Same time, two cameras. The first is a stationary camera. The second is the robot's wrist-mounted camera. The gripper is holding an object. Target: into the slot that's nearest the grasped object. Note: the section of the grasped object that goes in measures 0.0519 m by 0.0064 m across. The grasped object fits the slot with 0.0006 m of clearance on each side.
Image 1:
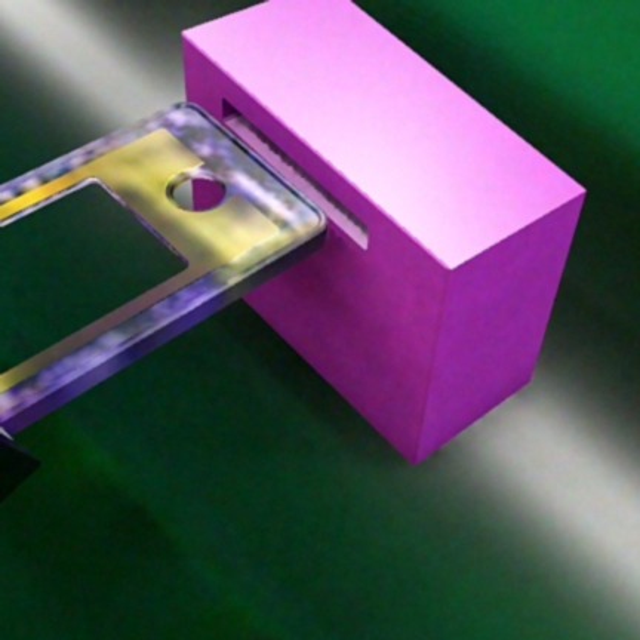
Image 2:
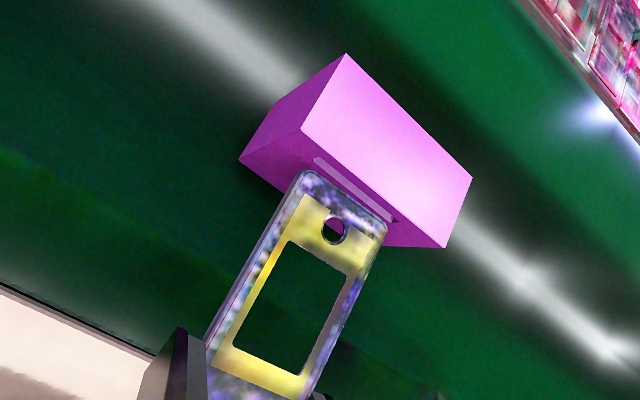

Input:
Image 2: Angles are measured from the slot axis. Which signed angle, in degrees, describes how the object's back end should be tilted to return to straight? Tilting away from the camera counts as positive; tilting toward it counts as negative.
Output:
-4°
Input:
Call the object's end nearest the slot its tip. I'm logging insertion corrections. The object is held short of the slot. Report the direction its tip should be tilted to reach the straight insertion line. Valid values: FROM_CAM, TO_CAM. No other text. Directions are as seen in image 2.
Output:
FROM_CAM
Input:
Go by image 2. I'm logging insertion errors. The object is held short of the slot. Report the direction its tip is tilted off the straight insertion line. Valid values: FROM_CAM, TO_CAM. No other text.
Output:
TO_CAM
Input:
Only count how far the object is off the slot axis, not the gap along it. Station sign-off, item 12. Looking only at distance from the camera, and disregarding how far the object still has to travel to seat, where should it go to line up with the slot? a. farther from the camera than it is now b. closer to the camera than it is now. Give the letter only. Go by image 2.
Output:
a
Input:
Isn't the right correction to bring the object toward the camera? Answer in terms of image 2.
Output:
No
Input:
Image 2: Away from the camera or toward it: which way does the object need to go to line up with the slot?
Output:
away
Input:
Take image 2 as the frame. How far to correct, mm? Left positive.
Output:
-2.7 mm
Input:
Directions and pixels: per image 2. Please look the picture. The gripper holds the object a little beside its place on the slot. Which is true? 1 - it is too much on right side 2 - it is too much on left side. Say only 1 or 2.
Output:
2
